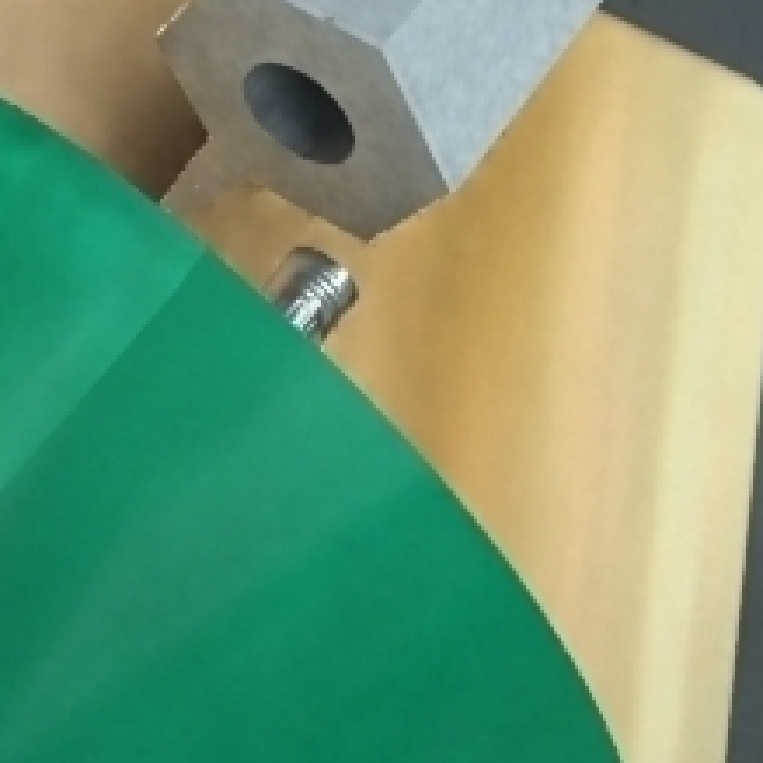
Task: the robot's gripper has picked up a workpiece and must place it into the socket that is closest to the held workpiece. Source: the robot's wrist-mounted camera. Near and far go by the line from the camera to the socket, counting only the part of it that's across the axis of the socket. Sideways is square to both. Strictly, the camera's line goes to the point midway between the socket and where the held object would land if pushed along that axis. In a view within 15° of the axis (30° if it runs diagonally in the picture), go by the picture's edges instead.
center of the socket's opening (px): (297, 113)
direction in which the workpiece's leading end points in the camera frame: [0.56, -0.65, 0.51]

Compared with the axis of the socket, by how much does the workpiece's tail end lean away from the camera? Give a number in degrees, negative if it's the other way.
-1

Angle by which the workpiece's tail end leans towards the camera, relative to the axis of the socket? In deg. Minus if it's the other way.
1
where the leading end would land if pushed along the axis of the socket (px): (366, 222)

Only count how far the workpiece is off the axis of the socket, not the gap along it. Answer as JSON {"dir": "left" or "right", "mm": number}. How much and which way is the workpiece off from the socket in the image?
{"dir": "right", "mm": 11}

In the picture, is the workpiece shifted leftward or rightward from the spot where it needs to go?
It's shifted rightward.

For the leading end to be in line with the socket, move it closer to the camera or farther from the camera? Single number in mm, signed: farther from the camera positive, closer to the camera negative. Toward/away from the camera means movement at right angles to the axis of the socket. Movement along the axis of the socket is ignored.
-7

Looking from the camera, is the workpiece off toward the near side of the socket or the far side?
Far side
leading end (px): (322, 277)
